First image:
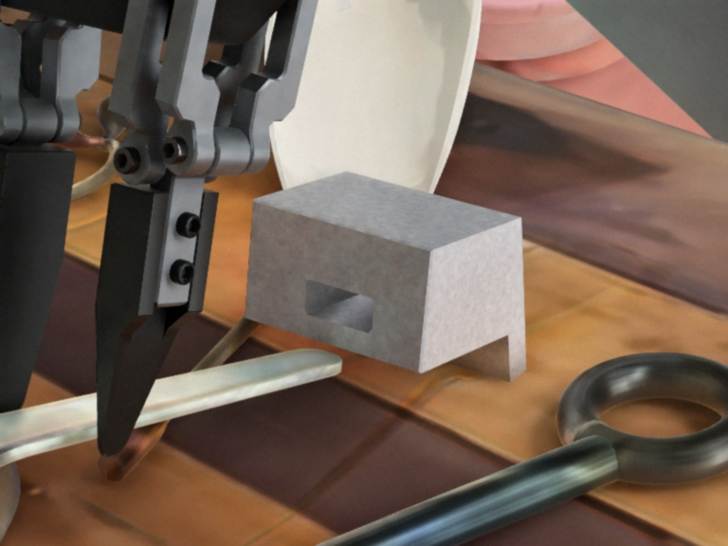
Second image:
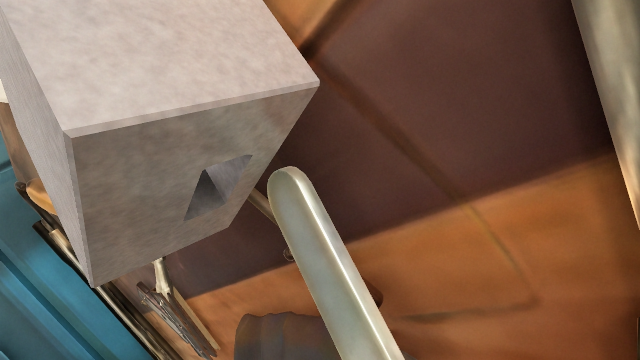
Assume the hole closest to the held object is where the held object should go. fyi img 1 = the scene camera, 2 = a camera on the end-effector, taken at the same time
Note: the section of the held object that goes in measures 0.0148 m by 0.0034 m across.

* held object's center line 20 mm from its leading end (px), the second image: (322,260)
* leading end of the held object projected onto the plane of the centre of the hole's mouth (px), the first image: (332,357)
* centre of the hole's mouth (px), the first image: (338,306)
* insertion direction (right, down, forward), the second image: [-0.54, -0.82, 0.21]
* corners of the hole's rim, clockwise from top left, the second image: (203,168), (254,151), (224,205), (182,222)
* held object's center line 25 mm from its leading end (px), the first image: (265,374)

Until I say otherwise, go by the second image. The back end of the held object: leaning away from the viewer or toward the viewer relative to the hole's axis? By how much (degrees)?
2 degrees away
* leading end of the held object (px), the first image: (331,358)
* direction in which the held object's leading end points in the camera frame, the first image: [0.62, -0.13, 0.77]
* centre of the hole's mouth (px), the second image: (215,190)
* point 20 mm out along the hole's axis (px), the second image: (272,287)

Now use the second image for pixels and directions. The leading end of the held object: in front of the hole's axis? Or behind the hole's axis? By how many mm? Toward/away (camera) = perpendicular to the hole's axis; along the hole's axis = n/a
7 mm behind

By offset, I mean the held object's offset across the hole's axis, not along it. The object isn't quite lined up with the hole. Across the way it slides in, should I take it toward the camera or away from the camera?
toward
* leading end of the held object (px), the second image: (277,171)
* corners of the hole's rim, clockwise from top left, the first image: (306,278), (374,298), (371,334), (303,313)
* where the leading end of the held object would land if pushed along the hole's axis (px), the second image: (275,168)

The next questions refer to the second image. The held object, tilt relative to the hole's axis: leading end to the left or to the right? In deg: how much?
5 degrees right

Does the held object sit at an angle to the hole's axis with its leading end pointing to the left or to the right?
right

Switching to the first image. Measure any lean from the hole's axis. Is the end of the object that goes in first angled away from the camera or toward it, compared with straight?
toward

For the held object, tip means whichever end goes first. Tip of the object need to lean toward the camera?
No
